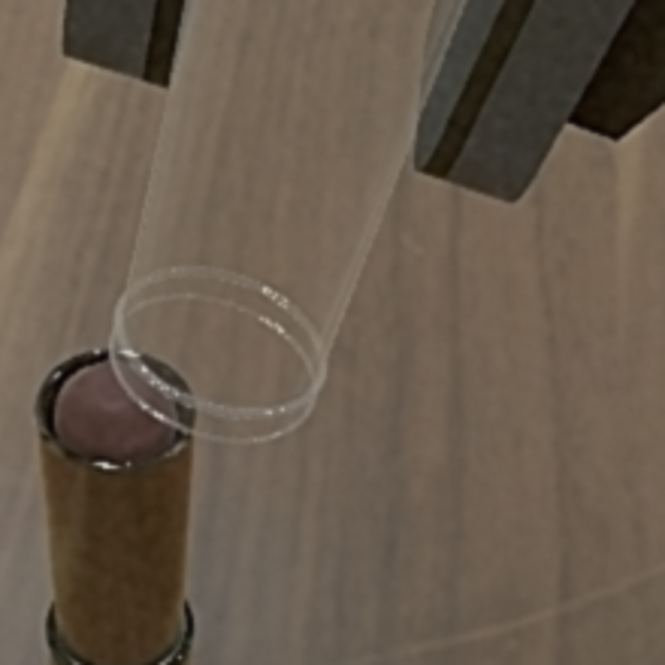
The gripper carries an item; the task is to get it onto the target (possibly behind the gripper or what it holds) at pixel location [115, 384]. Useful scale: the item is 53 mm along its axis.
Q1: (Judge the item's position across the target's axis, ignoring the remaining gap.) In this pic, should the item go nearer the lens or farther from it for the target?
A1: Farther
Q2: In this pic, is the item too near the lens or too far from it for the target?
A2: Too near
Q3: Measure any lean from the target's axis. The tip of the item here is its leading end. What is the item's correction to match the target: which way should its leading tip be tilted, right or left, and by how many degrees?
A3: Right, 10.1 degrees
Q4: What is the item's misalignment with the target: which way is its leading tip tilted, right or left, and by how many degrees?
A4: Left, 10.1 degrees
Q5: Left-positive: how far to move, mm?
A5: 8.7 mm
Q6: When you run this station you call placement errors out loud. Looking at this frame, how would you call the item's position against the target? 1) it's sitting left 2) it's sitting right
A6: 2
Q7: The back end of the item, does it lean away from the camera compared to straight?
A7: Yes
